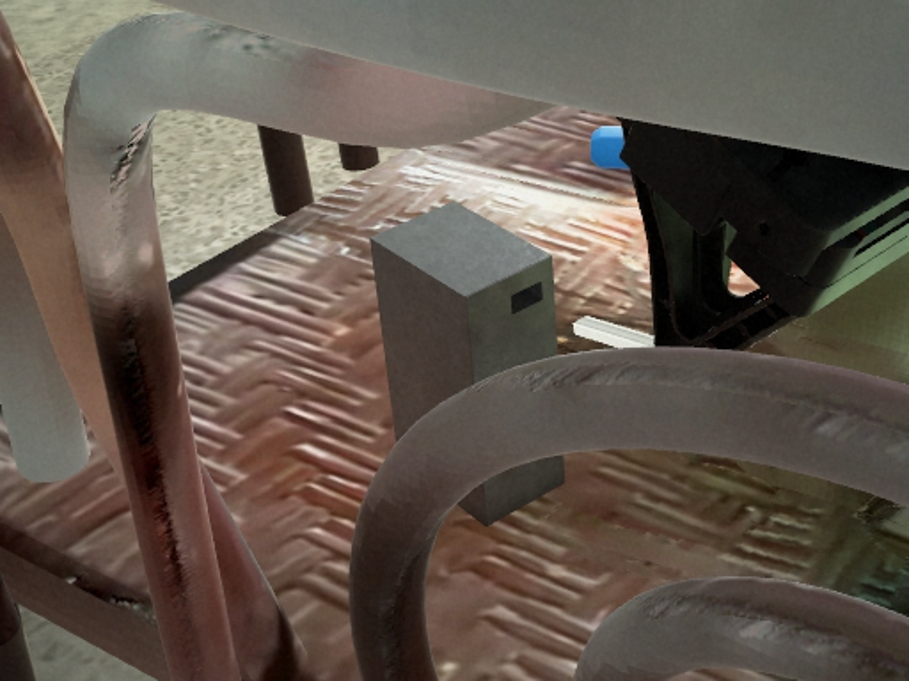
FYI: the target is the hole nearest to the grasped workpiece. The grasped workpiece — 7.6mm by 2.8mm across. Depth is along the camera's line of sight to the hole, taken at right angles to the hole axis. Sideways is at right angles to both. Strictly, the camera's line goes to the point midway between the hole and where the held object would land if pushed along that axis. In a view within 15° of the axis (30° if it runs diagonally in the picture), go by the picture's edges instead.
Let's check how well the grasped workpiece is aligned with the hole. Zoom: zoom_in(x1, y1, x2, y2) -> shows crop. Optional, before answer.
zoom_in(440, 170, 670, 400)
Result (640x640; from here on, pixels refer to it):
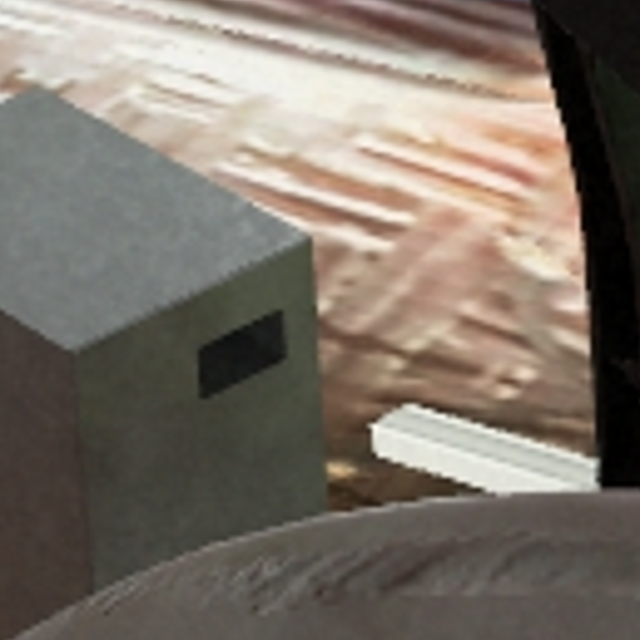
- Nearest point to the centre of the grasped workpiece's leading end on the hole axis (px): (360, 423)
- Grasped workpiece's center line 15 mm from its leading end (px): (503, 463)

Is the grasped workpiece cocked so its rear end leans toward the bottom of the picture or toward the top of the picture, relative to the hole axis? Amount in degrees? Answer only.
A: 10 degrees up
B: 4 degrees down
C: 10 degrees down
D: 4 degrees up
A

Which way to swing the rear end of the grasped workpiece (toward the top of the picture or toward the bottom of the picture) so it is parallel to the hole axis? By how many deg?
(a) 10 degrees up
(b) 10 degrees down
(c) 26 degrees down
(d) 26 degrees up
b
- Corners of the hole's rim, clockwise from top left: (196, 348), (283, 306), (286, 359), (200, 401)

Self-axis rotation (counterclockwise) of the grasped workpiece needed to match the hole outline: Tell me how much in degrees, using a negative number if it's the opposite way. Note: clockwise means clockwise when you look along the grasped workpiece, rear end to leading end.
-1

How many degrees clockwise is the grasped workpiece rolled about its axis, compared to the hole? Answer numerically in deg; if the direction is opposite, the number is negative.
-1
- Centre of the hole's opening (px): (242, 354)

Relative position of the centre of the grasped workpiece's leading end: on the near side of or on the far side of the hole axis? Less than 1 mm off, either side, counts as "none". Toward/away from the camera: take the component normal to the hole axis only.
Far side

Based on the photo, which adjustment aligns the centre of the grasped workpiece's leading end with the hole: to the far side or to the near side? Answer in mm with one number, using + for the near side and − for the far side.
+4
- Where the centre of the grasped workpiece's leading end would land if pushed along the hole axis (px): (270, 359)
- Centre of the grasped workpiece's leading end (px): (388, 428)
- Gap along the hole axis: 18 mm
